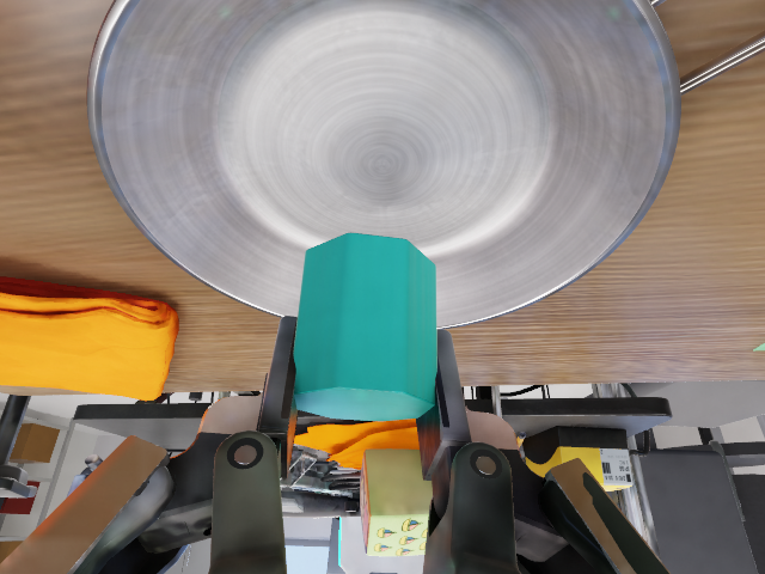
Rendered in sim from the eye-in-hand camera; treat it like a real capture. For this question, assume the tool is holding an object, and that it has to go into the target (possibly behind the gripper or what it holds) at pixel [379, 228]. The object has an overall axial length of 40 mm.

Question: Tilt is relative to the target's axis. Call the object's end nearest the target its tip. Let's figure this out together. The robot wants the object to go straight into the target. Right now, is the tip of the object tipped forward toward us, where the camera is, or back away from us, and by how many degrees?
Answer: Forward toward us, 3 degrees.
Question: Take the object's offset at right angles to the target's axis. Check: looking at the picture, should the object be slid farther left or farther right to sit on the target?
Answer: Farther right
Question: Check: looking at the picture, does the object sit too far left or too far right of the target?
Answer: Too far left
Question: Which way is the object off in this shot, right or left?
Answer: It's off to the left.
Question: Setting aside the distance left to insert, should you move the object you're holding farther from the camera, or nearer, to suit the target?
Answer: Nearer
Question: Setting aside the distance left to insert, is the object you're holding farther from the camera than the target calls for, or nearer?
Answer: Farther
